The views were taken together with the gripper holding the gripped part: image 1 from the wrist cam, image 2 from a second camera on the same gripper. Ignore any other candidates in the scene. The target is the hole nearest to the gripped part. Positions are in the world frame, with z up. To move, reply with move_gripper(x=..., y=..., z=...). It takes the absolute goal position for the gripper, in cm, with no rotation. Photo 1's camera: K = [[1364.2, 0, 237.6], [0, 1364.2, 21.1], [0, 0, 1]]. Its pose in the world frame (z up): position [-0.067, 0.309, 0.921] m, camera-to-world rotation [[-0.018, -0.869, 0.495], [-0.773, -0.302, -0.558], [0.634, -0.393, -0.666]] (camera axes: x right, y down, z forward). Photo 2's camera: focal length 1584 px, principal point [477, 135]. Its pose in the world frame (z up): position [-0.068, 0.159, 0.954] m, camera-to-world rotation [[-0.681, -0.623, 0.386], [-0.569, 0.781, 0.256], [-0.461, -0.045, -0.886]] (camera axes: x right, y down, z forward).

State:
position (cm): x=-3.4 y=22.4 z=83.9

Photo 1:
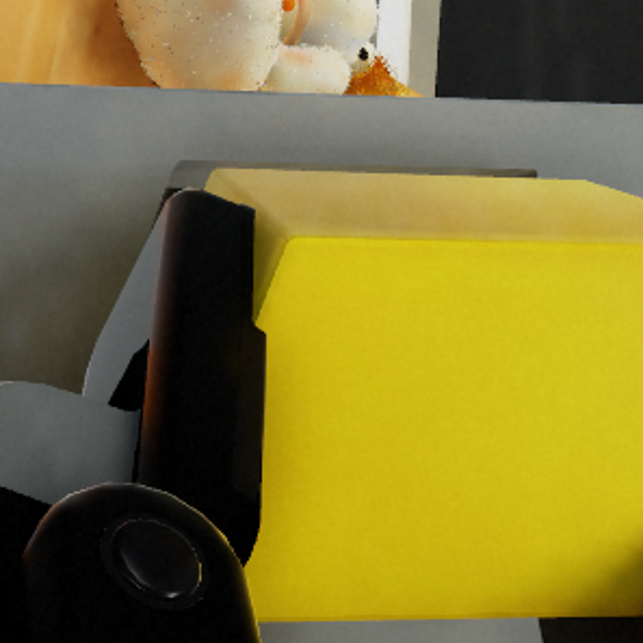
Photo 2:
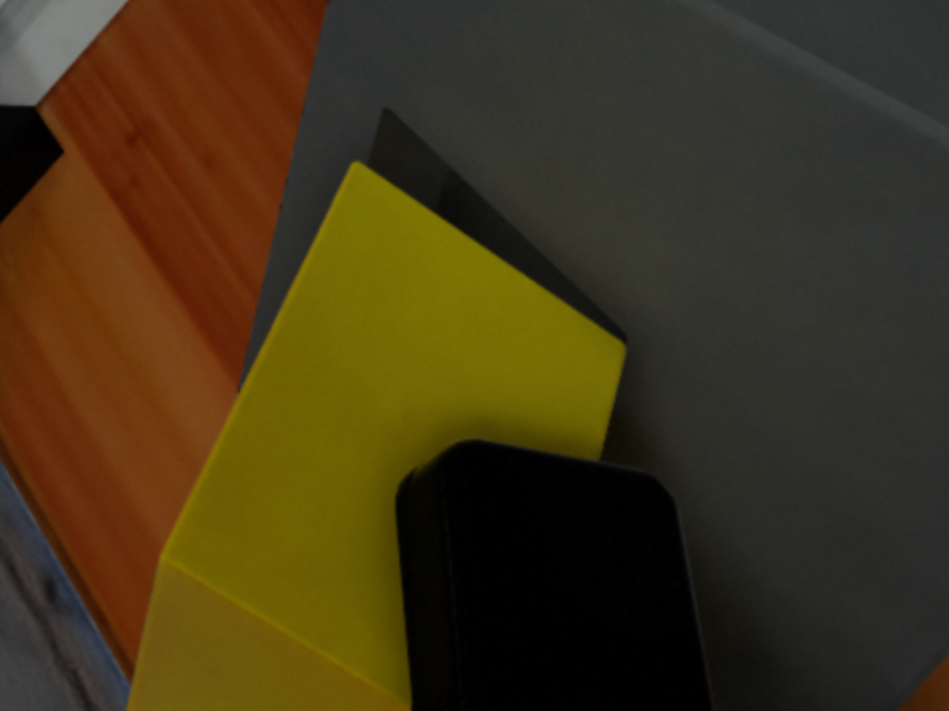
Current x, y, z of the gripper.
x=-3.4 y=22.4 z=83.9
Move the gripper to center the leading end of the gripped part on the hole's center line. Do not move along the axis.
move_gripper(x=-3.3, y=22.6, z=83.8)
